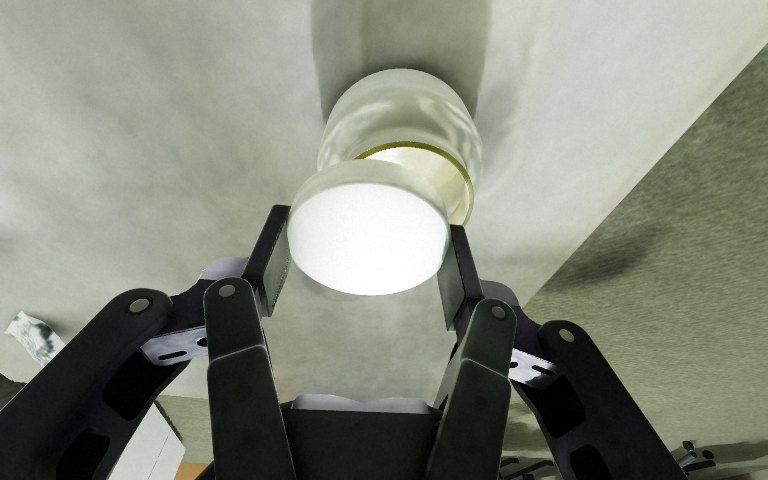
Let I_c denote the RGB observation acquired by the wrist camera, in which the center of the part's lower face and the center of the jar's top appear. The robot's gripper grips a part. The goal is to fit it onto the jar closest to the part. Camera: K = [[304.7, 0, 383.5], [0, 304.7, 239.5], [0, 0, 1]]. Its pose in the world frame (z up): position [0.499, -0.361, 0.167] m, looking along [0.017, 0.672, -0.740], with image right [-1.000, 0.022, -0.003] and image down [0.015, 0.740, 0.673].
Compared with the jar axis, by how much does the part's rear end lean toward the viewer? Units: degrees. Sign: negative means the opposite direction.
-4

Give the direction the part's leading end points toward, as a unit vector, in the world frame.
[0.00, -0.06, -1.00]

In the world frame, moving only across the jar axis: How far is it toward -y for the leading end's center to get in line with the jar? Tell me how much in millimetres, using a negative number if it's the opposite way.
4

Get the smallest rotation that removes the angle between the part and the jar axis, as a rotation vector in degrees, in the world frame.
[4, 0, 0]

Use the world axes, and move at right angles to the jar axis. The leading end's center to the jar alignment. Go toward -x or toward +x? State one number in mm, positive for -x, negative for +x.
14

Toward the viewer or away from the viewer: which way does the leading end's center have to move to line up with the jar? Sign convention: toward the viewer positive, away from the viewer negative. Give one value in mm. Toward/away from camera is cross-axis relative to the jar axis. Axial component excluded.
4

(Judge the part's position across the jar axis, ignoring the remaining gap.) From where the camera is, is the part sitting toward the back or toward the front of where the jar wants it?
back

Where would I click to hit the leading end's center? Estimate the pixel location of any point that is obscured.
(369, 226)

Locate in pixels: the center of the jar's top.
(402, 209)

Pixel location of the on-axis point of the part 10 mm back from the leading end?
(368, 244)

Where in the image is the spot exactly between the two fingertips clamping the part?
(369, 226)

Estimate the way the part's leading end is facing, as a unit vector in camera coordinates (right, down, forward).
[0.01, -0.72, 0.70]

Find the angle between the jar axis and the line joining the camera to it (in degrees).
37°

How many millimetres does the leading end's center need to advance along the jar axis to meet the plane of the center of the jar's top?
6 mm

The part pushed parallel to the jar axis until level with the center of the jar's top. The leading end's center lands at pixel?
(370, 218)
